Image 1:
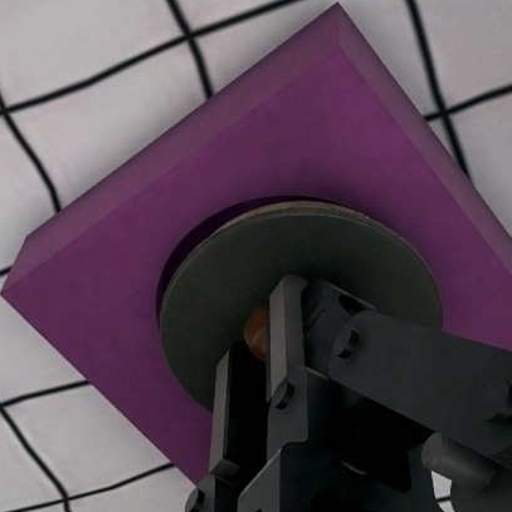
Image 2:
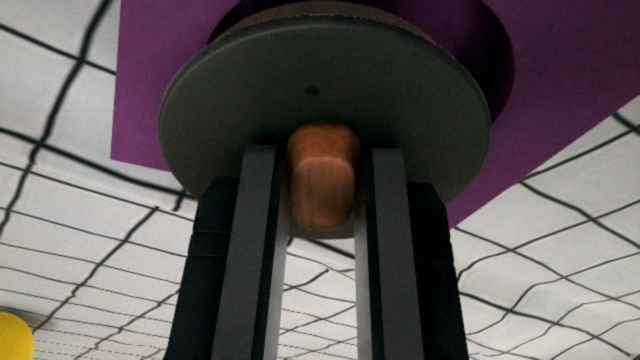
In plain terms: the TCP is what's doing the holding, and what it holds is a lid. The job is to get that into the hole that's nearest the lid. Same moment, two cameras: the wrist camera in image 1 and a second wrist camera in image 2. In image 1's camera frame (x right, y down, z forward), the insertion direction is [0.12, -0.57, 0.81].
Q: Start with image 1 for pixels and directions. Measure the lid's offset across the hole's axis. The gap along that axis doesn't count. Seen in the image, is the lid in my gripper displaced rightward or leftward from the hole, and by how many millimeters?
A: Rightward, 2.1 mm

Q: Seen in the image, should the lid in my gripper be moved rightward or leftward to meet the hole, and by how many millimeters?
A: Leftward, 2.1 mm

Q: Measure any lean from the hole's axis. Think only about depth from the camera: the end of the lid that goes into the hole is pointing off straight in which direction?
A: Toward the camera

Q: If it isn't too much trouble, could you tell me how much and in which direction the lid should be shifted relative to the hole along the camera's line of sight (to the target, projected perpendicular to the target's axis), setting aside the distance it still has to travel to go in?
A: 5.8 mm away from the camera

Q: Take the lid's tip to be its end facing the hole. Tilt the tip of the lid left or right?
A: Right

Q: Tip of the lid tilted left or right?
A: Left
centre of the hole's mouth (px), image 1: [287, 315]
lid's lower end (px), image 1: [297, 302]
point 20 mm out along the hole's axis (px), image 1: [285, 366]
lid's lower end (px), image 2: [324, 114]
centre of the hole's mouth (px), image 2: [354, 98]
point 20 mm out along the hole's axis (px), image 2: [355, 182]
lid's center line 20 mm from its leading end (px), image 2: [322, 196]
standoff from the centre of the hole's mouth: 3.3 mm
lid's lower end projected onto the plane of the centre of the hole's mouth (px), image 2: [324, 101]
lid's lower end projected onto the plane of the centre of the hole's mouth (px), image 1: [297, 294]

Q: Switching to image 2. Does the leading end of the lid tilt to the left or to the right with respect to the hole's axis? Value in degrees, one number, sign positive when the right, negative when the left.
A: -0.5
